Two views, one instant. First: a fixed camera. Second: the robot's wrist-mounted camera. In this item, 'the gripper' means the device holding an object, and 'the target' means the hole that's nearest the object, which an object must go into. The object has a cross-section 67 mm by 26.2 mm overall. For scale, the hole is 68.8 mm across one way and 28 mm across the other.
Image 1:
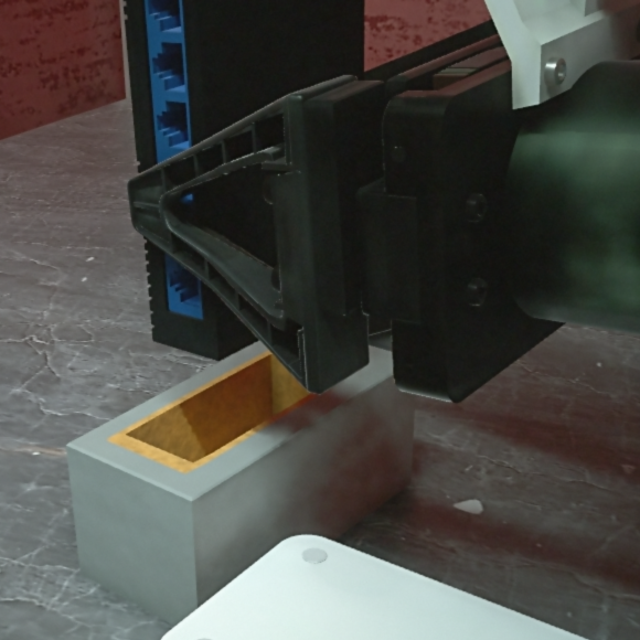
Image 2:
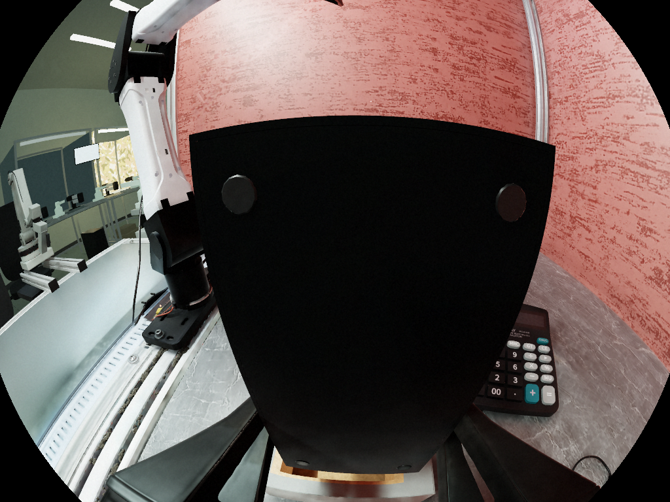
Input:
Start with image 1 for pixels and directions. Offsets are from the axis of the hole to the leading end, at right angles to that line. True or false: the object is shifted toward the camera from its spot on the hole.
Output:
False
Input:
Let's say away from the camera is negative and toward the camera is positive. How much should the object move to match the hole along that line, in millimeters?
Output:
+4.3 mm
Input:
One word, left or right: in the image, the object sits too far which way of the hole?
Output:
right
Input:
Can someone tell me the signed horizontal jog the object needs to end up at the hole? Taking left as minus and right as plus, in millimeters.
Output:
-8.2 mm
